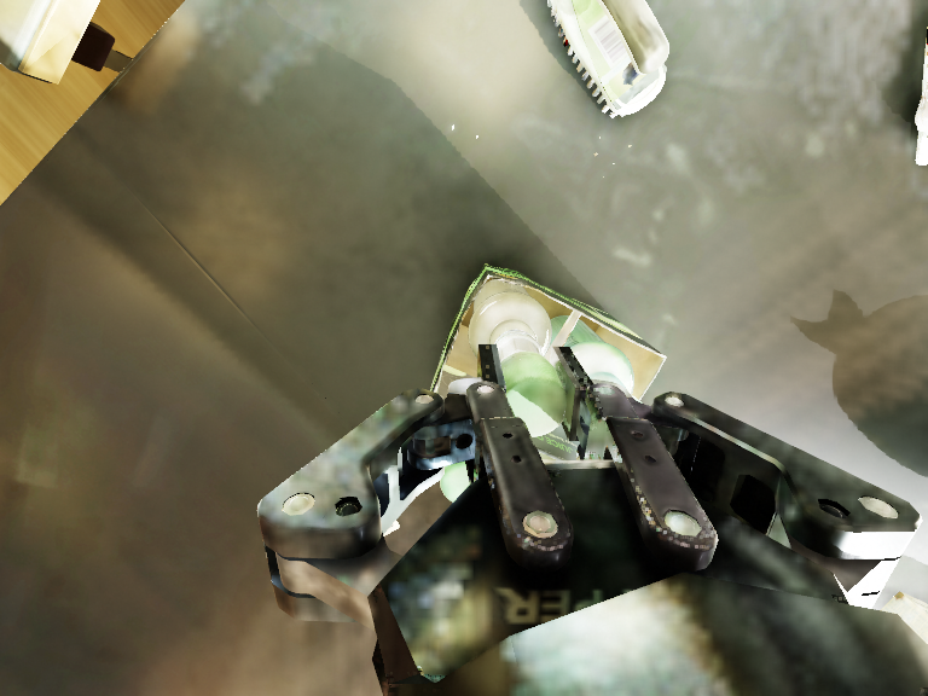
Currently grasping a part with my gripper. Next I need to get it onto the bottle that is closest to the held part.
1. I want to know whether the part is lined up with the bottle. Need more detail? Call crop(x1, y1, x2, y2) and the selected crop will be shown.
crop(450, 300, 580, 430)
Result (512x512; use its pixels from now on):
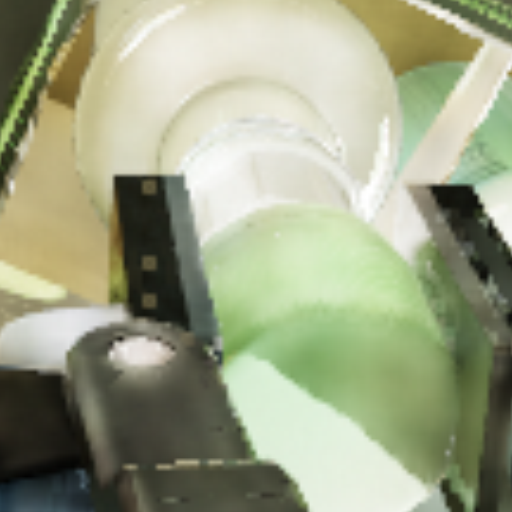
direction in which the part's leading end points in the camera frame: [-0.02, -0.39, 0.92]
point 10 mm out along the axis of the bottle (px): (291, 315)
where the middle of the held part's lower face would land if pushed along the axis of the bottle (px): (279, 270)
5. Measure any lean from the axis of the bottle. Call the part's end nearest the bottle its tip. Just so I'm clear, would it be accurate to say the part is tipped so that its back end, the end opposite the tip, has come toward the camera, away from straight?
No
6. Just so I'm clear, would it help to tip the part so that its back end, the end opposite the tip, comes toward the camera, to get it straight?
Yes
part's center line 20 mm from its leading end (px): (324, 413)
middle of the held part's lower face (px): (292, 312)
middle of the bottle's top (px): (281, 283)
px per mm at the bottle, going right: 9.1
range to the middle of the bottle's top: 18.5 cm
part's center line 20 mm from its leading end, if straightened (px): (315, 389)
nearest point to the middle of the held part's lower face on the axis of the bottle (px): (294, 326)
